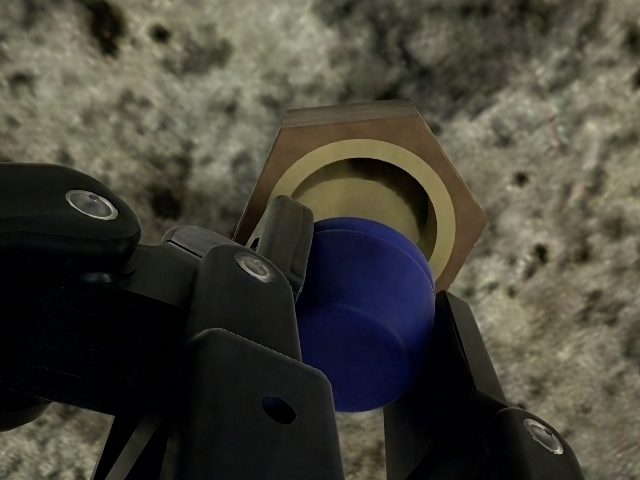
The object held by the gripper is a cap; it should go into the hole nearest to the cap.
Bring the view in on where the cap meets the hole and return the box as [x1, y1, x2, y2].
[250, 120, 610, 480]
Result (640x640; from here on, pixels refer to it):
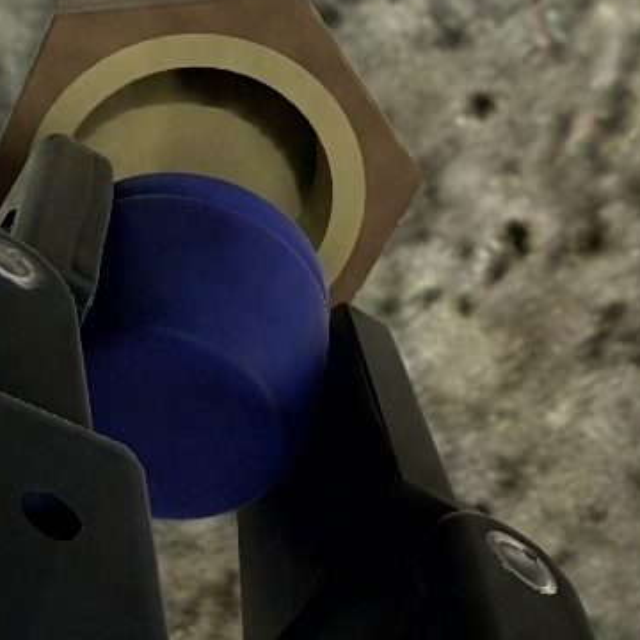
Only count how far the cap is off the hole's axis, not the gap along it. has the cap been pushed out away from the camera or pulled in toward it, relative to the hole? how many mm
pushed out away from the camera, 4 mm
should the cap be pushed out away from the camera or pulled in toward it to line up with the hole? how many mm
pulled in toward the camera, 4 mm
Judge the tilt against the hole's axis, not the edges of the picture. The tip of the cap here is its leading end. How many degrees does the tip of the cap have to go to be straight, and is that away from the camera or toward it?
13°, away from the camera
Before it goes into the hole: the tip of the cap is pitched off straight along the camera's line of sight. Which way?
Toward the lens
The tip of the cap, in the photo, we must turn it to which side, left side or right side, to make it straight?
left
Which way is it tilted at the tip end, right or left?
right
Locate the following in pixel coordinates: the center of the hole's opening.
(193, 201)
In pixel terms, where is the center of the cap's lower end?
(189, 279)
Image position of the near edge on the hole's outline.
(182, 67)
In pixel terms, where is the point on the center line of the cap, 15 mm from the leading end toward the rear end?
(162, 375)
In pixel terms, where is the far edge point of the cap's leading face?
(203, 379)
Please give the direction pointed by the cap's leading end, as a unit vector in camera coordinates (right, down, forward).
[0.22, -0.59, 0.78]
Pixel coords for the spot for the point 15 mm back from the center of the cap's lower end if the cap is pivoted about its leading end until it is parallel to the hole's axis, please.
(193, 348)
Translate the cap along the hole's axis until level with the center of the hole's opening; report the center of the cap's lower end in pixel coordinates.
(185, 231)
